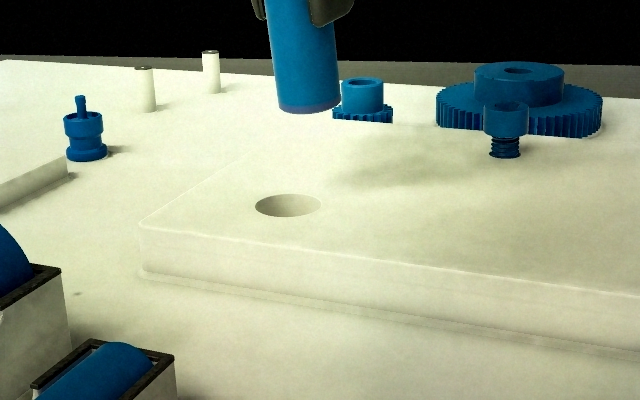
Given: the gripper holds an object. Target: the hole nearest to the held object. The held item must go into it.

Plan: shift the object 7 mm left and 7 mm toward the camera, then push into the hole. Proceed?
Not yet. Tilt the object's top 5 deg right and 4 deg away from the camera, pivoting on its bottom. Then make that move, and guide it straight in.
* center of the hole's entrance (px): [288, 204]
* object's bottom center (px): [310, 104]
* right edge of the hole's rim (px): [321, 203]
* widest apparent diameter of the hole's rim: 66 px
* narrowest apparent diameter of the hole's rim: 23 px
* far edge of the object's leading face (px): [309, 94]
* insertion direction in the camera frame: [0.03, 0.94, 0.35]
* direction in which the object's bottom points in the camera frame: [0.11, 0.90, 0.42]
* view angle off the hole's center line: 69 deg
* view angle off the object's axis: 71 deg
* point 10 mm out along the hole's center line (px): [286, 167]
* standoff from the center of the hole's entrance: 24 mm
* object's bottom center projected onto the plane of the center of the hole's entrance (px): [313, 194]
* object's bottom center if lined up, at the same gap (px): [284, 112]
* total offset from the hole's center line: 9 mm
